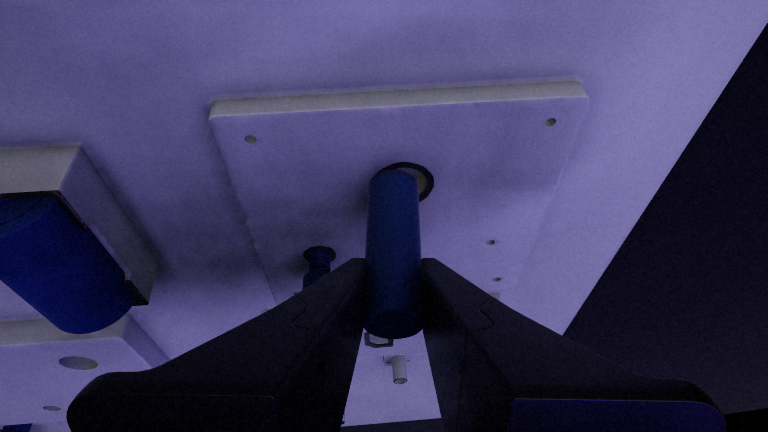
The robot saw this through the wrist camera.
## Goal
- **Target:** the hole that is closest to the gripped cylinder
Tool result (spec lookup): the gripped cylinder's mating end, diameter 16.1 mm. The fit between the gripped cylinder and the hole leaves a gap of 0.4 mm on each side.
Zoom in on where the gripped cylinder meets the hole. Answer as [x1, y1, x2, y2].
[290, 70, 560, 340]
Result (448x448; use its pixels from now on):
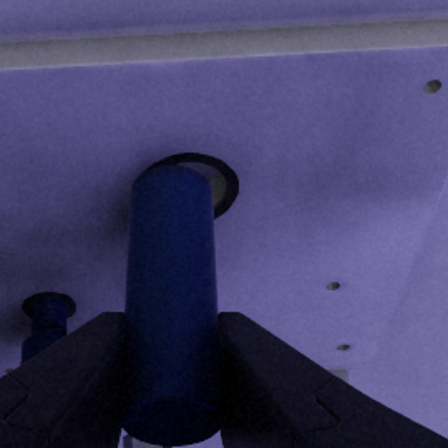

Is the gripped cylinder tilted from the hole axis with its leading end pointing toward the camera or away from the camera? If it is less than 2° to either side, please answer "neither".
neither

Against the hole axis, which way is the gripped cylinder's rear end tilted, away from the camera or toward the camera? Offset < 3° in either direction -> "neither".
neither

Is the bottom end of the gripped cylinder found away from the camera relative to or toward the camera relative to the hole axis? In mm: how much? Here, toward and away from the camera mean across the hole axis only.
Toward, 5 mm

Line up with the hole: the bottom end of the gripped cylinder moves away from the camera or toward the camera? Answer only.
Away

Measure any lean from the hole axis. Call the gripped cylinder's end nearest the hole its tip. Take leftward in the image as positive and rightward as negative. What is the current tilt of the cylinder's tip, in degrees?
-5°

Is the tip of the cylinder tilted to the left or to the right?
The tip is tilted to the right.
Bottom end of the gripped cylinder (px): [171, 192]
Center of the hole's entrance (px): [185, 192]
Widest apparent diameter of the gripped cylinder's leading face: 82 px
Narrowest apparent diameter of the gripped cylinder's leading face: 57 px
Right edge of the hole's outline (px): [227, 186]
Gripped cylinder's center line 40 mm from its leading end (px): [170, 371]
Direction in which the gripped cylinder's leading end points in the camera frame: [0.02, -0.76, 0.65]
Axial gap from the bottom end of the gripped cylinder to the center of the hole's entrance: 5 mm
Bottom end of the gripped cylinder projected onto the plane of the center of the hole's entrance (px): [169, 175]
